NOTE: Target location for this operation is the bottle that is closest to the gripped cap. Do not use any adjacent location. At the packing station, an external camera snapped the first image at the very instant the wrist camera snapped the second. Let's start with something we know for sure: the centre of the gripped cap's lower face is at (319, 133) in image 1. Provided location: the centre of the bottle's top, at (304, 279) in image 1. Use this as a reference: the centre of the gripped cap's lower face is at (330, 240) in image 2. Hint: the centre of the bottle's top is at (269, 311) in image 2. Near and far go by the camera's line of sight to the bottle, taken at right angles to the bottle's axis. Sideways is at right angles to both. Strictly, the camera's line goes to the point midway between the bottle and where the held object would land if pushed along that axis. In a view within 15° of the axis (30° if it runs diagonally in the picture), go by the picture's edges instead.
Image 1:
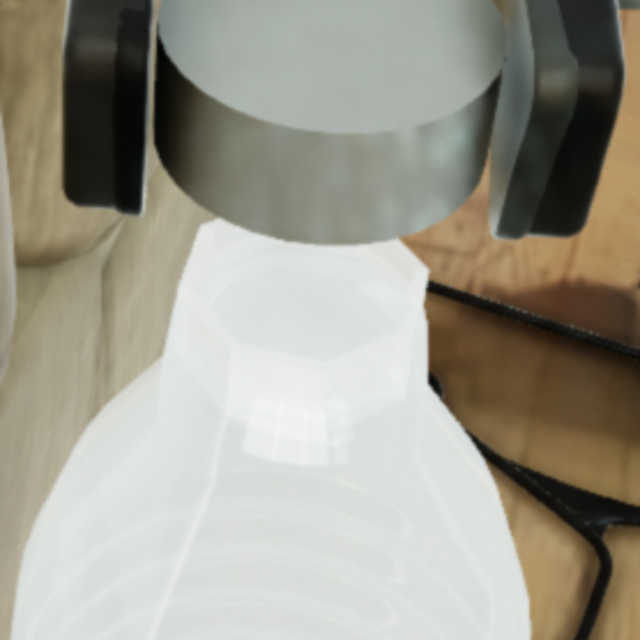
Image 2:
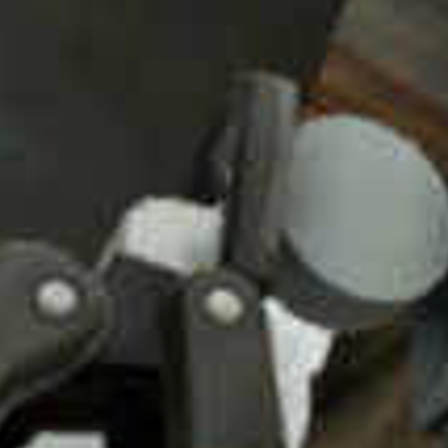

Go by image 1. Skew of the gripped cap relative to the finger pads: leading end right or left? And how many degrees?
0 deg
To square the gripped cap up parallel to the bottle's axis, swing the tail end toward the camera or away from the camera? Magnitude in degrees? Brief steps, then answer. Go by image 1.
If it were straight, the gripped cap would be seen about 50° from end-on
It's seen about 51° from end-on
Its tail end leans 51 - 50 = 1° away from the camera, so its leading end points toward the camera
=> 1 deg toward
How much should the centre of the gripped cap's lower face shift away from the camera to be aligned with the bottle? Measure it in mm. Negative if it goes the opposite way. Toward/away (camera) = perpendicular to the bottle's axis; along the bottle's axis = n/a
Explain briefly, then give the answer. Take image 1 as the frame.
Image 1: leading end at (319, 133), bottle at (304, 279)
Image 2: leading end at (330, 240), bottle at (269, 311)
Let g be the gap along the axis, d the offset away from image 1's camera, and s the offset to the right in image 1
s ≈ 0.1 mm
In image 1 it looks 13.0 mm out along the axis: 0.72 g + 0.69 d = 13.0
In image 2 it looks 13.9 mm out along the axis: 0.56 g - 0.71 d - 0.42 s = 13.9
Solving: g = 21.0 mm, d = -3.1 mm
=> +3.1
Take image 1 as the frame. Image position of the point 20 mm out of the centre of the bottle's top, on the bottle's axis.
(319, 120)
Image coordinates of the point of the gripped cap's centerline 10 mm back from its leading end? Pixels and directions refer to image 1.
(329, 42)
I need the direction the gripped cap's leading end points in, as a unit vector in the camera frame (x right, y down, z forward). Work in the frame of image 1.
[-0.02, 0.76, 0.64]
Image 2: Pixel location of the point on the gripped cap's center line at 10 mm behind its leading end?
(361, 211)
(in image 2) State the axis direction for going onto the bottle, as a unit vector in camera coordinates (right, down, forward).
[-0.45, 0.60, 0.66]
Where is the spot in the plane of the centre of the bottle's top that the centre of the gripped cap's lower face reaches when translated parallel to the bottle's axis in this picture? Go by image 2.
(272, 296)
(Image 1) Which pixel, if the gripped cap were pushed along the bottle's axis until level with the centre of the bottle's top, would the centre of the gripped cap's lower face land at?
(302, 301)
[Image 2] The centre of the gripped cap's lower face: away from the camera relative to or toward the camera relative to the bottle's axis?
Away
